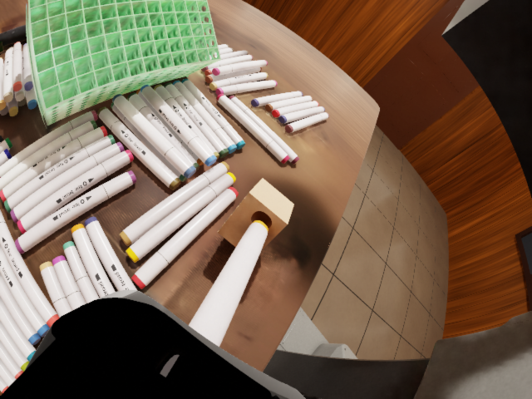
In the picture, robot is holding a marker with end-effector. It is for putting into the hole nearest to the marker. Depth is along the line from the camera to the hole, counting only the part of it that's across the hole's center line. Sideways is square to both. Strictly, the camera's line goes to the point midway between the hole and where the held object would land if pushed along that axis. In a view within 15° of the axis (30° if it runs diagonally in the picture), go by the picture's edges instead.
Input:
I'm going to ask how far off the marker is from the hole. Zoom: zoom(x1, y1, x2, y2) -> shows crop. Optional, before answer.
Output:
zoom(200, 170, 300, 270)
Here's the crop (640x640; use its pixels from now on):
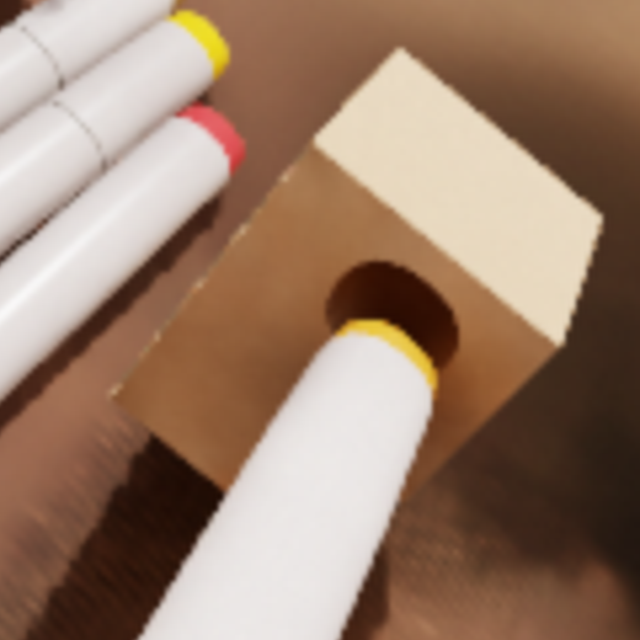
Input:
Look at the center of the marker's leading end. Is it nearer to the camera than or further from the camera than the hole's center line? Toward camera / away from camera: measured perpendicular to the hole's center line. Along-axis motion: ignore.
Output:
further
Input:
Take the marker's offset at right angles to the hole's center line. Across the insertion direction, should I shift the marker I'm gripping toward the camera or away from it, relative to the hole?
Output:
I should shift it toward the camera.
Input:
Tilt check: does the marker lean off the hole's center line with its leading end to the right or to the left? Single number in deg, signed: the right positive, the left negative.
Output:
-1
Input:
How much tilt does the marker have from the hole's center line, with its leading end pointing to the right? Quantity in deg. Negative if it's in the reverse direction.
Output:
-1
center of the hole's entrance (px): [392, 323]
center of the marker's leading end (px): [381, 368]
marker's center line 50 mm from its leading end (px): [257, 607]
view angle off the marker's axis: 31°
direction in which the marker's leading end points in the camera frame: [0.21, -0.35, 0.91]
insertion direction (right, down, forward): [0.22, -0.33, 0.92]
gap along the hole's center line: 1 mm
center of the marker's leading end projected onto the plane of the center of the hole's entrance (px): [382, 365]
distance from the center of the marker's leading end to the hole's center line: 6 mm
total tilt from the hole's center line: 1°
